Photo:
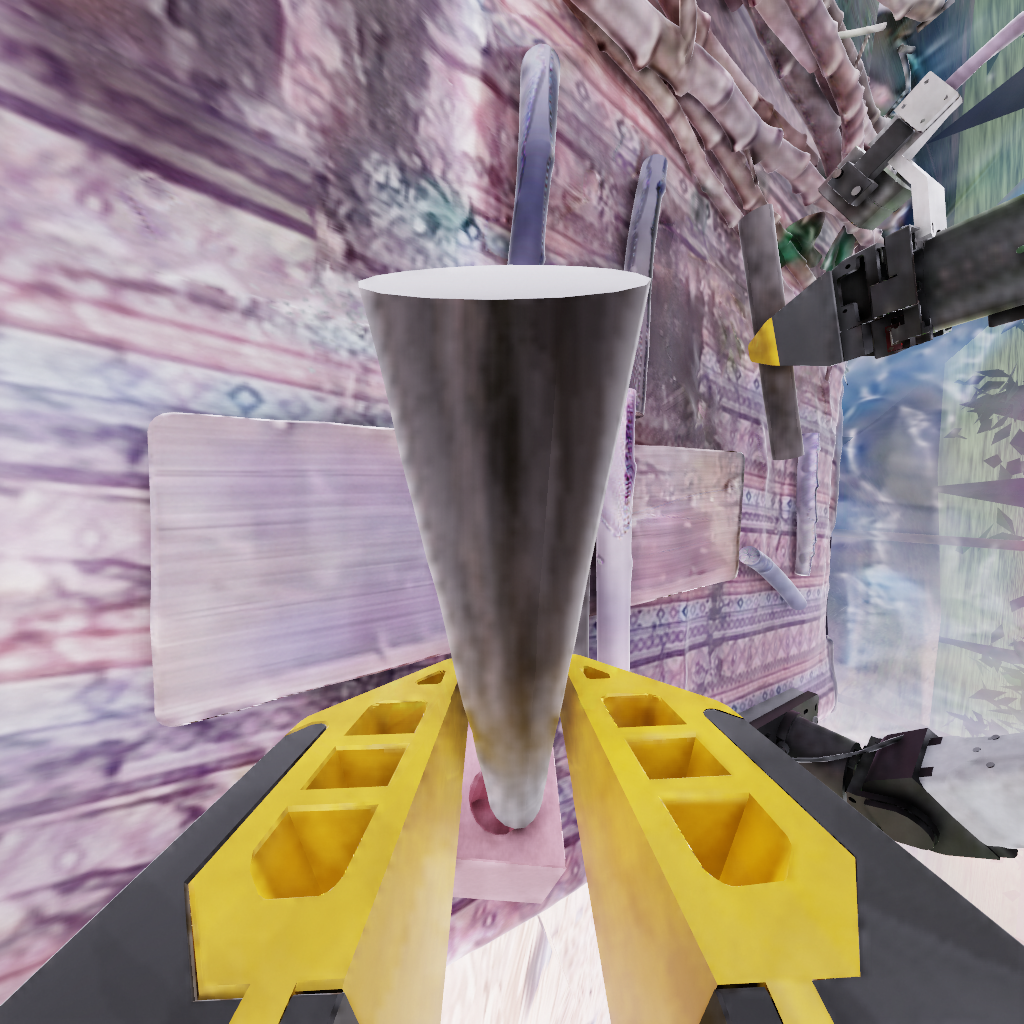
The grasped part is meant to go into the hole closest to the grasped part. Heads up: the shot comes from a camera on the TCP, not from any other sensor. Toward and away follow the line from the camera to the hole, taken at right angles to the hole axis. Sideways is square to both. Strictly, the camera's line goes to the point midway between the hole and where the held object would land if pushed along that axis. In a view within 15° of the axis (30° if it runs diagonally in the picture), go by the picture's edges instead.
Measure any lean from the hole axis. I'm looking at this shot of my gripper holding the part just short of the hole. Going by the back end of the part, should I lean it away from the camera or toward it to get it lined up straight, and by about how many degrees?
Away from the camera, 18.1°

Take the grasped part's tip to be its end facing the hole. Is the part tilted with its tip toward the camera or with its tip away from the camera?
It's tilted 18.1° with its tip away from the camera.

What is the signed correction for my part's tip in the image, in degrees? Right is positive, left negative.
-6.1°

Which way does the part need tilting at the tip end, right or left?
Left
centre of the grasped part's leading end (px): [515, 791]
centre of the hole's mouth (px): [497, 797]
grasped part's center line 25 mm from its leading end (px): [515, 775]
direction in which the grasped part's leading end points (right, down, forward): [0.01, 0.77, 0.64]
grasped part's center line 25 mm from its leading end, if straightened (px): [531, 757]
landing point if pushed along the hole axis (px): [512, 799]
